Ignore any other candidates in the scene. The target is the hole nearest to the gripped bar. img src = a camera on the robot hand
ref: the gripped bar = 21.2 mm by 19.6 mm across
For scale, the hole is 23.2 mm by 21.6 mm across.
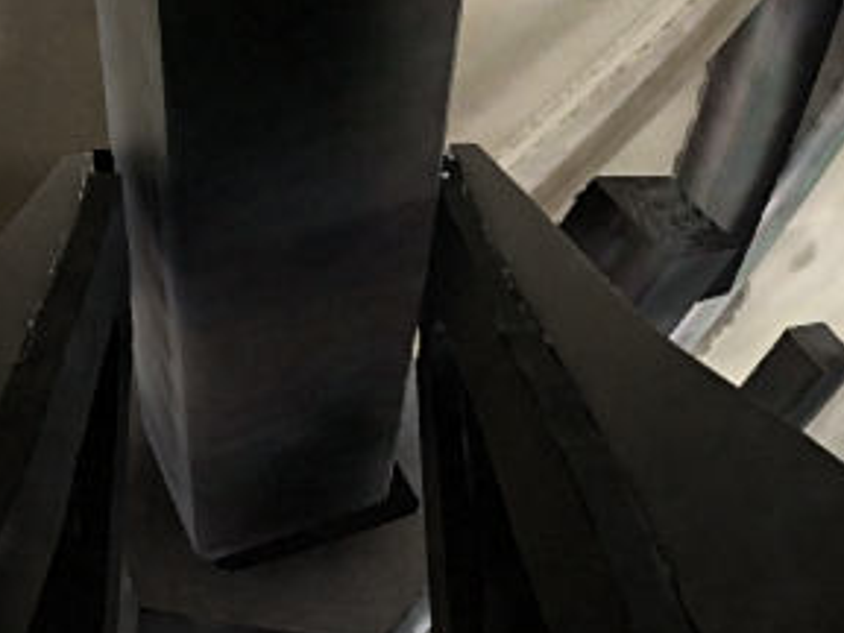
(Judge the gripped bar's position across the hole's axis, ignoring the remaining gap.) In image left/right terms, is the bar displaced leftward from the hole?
Yes

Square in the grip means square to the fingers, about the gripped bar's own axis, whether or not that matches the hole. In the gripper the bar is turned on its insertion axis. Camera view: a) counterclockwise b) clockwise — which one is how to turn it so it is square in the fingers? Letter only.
b

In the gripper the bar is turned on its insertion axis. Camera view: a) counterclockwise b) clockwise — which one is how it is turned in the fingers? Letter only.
a

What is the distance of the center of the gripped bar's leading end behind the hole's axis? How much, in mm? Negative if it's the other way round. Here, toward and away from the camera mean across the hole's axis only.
-1.0

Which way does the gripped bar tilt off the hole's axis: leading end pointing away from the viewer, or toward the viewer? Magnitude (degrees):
Away, 2°

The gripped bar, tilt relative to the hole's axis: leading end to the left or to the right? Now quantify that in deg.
Right, 6°

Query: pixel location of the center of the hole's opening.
(286, 464)

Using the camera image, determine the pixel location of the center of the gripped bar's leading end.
(263, 458)

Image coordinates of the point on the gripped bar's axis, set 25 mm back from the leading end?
(265, 318)

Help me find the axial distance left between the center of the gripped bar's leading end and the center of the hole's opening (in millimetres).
1.7 mm

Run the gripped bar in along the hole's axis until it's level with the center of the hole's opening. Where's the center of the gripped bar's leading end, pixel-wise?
(261, 466)

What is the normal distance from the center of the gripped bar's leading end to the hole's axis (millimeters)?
2.7 mm
